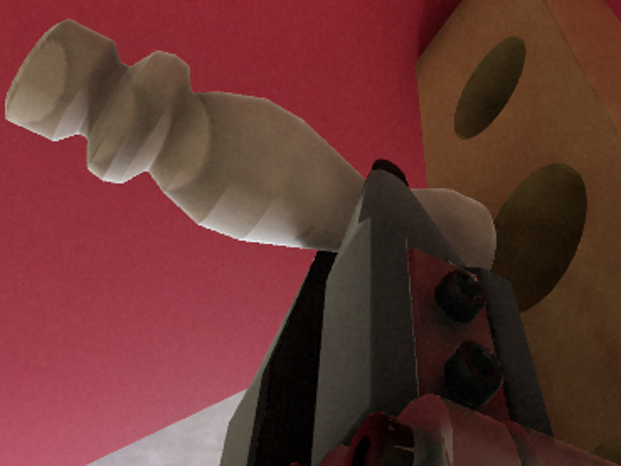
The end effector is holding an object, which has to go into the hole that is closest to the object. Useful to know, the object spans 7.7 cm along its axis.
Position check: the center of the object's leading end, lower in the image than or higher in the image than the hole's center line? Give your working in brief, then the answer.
Leading end at (460, 268), hole at (529, 236)
Gap along the axis ≈ 8.5 mm
Pushed straight in, it lands at (500, 287)
Its miss has a component of 58.9 px down in the image
Scale that way ≈ 5.75 px/mm
Offset = 58.9 / 5.75 = 10.2 mm
So: lower
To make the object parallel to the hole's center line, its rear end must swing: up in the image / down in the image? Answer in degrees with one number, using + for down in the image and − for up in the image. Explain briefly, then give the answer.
Leading end at (460, 268)
50 mm back along its center line: (200, 137)
If it were straight, that would be at (197, 143)
The difference has a component of 7.1 px up in the image
At about 6.6 px/mm, that's 7.1 / 6.6 = 1.1 mm
Its rear end leans asin(1.1 / 50) = 1° that way, so its leading end points down in the image
So: 1
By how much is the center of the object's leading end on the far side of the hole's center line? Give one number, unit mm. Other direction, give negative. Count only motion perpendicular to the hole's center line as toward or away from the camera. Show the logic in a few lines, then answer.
Leading end at (460, 268), hole at (529, 236)
Gap along the axis ≈ 8.5 mm
Pushed straight in, it lands at (500, 287)
Its miss has a component of 7.2 px farther from the camera
Scale that way ≈ 3.08 px/mm
Offset = 7.2 / 3.08 = 2.3 mm
So: 2.3
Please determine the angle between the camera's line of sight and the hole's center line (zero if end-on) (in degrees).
58 degrees
